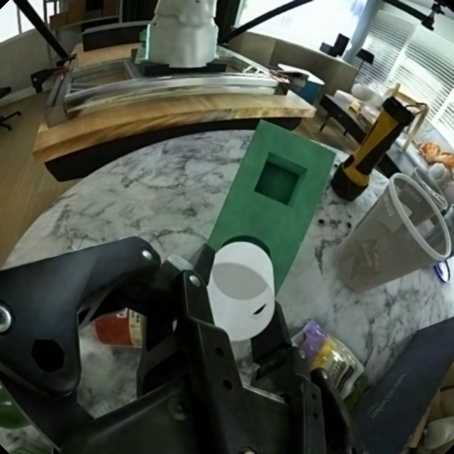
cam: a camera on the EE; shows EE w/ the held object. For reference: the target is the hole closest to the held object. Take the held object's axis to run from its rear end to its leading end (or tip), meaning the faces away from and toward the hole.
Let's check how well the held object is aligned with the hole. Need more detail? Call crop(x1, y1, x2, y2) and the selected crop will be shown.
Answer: crop(180, 200, 290, 310)
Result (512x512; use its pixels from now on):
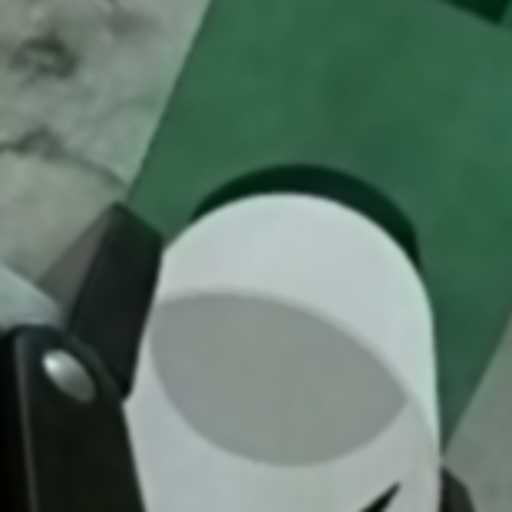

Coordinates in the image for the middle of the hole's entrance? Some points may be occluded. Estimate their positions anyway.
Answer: [294, 306]

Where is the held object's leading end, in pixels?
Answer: [285, 336]

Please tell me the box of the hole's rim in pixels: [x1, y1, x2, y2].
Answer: [155, 165, 433, 438]

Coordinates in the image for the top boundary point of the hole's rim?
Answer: [295, 163]

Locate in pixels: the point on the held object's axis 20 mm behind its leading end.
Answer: [267, 386]

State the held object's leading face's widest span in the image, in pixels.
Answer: 289

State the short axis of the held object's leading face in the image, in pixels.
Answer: 273

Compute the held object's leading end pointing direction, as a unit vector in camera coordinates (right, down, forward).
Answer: [0.19, -0.14, 0.97]

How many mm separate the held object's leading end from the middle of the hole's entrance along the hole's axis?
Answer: Can't tell exactly from nearly end-on: roughly 0 to 16 mm. A look from the side would help.

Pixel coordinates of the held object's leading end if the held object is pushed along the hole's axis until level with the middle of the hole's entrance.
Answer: [288, 317]

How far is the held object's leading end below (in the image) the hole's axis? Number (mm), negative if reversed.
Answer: 1.8

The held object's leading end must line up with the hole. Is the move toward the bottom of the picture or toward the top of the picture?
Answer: Up

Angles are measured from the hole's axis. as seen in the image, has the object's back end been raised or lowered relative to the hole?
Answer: it's been lowered.

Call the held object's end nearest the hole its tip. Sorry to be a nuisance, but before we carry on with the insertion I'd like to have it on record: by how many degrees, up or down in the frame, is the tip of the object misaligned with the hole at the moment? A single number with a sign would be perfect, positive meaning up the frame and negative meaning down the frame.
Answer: +4°

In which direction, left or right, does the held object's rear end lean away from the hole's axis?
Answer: Left

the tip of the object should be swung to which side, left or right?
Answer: left

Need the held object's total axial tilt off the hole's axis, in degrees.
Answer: 6
